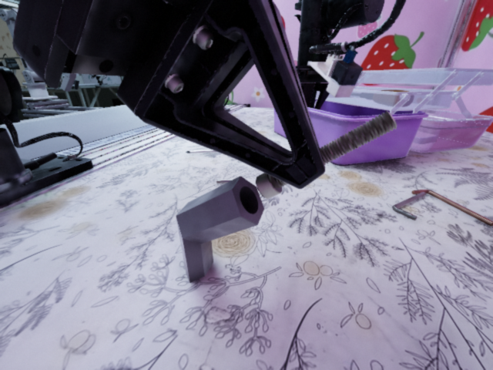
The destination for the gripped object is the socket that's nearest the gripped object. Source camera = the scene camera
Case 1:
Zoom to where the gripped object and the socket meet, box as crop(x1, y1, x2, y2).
crop(230, 70, 410, 250)
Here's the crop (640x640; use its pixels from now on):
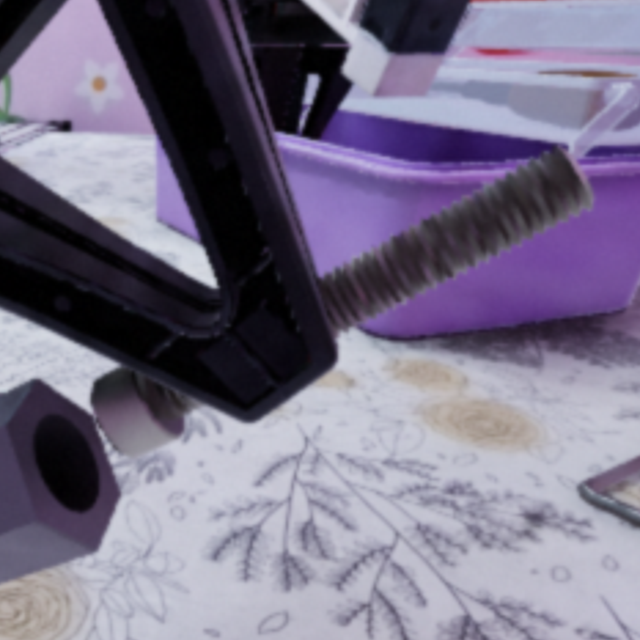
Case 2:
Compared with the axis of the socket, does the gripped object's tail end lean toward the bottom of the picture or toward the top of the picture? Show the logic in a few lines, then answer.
Leading end at (115, 419)
50 mm back along its center line: (460, 236)
If it were straight, that would be at (473, 263)
The difference has a component of 30.9 px toward the top of the picture
At about 8.73 px/mm, that's 30.9 / 8.73 = 3.5 mm
Its tail end leans asin(3.5 / 50) = 4° that way, so its leading end points toward the bottom of the picture
=> up
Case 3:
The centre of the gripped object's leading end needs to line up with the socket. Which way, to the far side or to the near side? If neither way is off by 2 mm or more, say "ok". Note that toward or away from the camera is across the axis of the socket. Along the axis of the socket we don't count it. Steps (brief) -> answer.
Leading end at (115, 419), socket at (67, 462)
Gap along the axis ≈ 8.2 mm
Pushed straight in, it lands at (71, 438)
Its miss has a component of 12.8 px to the far side
Scale that way ≈ 3.58 px/mm
Offset = 12.8 / 3.58 = 3.6 mm
=> near side
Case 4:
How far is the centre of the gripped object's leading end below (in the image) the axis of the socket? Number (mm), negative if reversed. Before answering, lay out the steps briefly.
Leading end at (115, 419), socket at (67, 462)
Gap along the axis ≈ 8.2 mm
Pushed straight in, it lands at (71, 438)
Its miss has a component of 20.3 px toward the top of the picture
Scale that way ≈ 6.69 px/mm
Offset = 20.3 / 6.69 = 3.0 mm
=> -3.0
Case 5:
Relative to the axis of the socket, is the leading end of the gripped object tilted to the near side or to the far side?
near side
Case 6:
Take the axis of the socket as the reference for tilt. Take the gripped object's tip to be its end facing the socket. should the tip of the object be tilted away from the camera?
yes
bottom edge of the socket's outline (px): (88, 510)
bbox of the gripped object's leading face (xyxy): [87, 379, 141, 460]
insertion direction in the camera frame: [-0.77, 0.36, 0.53]
